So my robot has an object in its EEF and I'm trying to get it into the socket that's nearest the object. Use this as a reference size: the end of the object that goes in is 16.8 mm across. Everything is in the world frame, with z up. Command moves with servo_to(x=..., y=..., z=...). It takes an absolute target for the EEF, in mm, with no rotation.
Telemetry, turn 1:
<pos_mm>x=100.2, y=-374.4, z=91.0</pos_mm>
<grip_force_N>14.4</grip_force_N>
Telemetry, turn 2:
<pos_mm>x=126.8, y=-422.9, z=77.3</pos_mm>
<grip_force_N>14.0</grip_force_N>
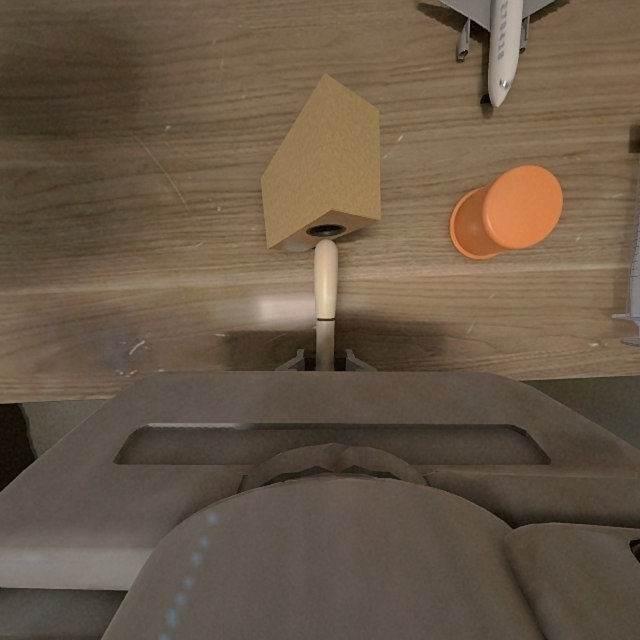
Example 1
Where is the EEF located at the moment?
x=126.8, y=-422.9, z=77.3
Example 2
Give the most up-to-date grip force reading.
14.0 N
